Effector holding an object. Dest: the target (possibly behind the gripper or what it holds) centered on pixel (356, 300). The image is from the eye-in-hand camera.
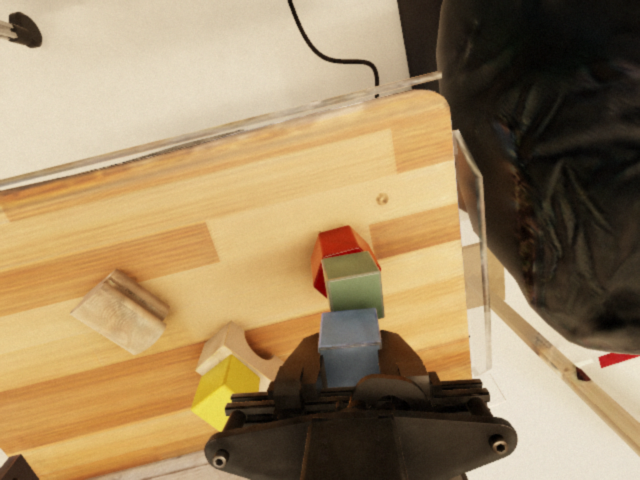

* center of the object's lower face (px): [350, 331]
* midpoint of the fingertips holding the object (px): [351, 351]
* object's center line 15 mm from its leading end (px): [353, 350]
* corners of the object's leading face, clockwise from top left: [320, 311], [375, 306], [378, 351], [326, 355]
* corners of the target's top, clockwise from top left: [326, 280], [381, 271], [384, 319], [332, 327]
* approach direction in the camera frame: [-0.09, -0.35, 0.93]
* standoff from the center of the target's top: 2.8 mm
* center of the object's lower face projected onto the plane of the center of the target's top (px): [349, 328]

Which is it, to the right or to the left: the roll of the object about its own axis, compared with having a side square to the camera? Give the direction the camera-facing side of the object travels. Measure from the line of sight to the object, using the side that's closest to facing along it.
right

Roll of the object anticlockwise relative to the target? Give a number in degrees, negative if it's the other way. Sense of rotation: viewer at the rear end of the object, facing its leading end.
-1

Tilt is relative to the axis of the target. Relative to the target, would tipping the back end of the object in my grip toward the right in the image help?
Yes

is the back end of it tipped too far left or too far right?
left

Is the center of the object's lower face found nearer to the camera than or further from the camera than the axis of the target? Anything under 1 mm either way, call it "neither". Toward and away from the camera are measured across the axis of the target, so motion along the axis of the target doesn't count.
further

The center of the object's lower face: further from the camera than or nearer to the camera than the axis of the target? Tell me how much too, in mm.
further, 16.0 mm
